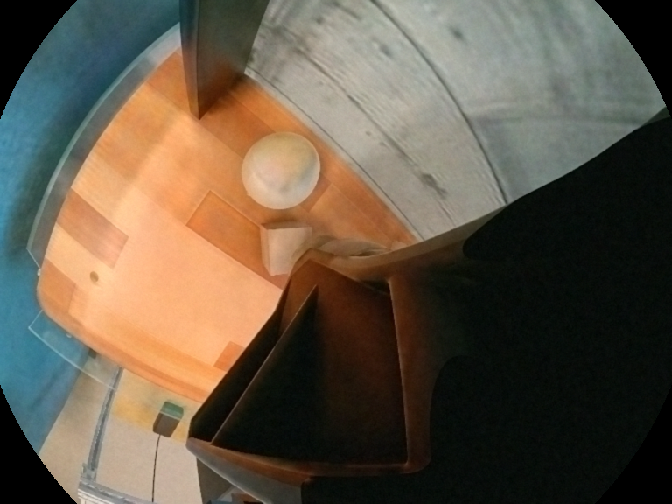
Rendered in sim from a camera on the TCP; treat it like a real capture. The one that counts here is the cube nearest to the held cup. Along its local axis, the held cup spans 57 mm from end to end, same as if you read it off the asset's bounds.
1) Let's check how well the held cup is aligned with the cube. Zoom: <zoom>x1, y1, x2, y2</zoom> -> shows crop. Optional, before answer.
<zoom>260, 190, 390, 320</zoom>
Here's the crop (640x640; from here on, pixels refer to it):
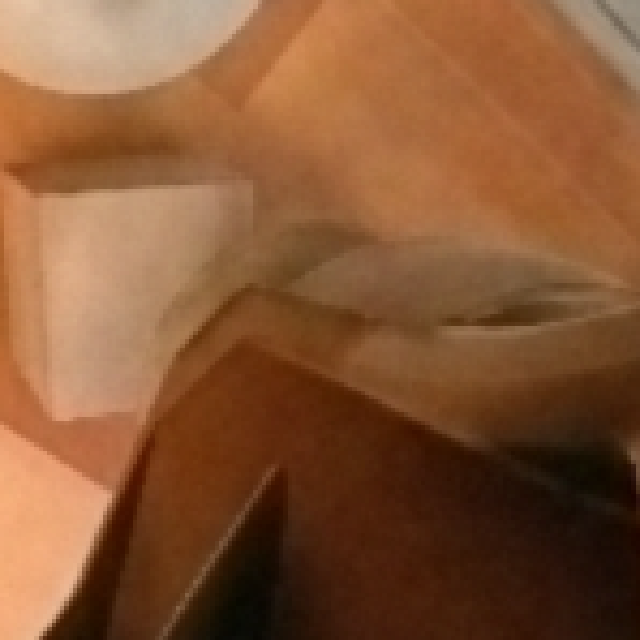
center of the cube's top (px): [150, 299]
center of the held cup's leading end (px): [308, 392]
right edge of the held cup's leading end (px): [465, 372]
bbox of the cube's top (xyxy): [37, 179, 255, 422]
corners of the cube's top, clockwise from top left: [37, 192], [254, 179], [255, 396], [48, 422]
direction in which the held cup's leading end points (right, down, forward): [-0.37, -0.20, 0.91]
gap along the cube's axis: 19.9 mm
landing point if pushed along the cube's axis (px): [249, 348]
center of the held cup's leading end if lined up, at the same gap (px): [199, 340]
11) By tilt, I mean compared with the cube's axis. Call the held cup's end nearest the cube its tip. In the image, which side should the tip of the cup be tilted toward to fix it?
Left
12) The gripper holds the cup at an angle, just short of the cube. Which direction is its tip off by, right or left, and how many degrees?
Right, 5 degrees
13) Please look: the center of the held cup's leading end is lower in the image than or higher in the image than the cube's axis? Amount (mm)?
8.1 mm lower
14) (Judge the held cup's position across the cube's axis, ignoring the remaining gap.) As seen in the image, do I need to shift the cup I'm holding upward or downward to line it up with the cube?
upward
